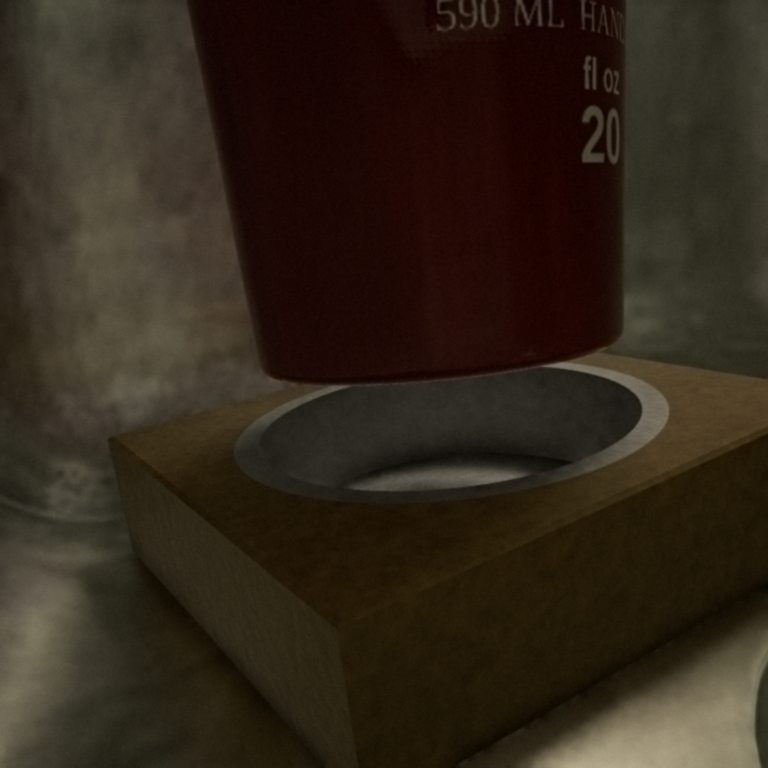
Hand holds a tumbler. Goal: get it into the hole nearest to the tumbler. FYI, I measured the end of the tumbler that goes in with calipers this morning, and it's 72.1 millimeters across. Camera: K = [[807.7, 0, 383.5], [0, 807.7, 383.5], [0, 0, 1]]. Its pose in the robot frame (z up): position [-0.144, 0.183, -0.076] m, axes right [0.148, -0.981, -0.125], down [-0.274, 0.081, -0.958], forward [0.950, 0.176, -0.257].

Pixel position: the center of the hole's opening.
(445, 415)
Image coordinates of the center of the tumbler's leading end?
(439, 353)
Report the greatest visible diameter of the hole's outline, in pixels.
385 px
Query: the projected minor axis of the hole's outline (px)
119 px
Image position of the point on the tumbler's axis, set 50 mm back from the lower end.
(413, 86)
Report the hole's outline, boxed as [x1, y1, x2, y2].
[259, 365, 641, 491]
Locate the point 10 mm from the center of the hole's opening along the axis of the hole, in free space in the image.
(440, 367)
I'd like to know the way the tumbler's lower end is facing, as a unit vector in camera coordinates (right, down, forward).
[0.11, 0.98, 0.16]
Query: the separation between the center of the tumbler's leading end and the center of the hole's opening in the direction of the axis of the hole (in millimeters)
12.8 mm
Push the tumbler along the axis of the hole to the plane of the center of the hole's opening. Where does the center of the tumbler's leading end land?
(446, 415)
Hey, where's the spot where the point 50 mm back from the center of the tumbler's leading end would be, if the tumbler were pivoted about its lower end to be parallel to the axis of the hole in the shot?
(409, 83)
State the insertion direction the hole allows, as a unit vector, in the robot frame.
[0.00, 0.00, -1.00]
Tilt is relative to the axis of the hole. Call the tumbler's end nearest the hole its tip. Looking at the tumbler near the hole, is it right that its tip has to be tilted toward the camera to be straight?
No
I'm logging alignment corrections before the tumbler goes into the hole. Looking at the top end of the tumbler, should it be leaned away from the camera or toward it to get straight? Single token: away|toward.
toward
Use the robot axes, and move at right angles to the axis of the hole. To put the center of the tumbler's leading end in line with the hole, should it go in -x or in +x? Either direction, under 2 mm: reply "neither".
neither
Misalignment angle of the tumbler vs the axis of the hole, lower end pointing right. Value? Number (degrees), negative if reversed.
-1
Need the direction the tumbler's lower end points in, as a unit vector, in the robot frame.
[-0.10, 0.00, -1.00]
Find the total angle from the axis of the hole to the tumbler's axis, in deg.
6 deg
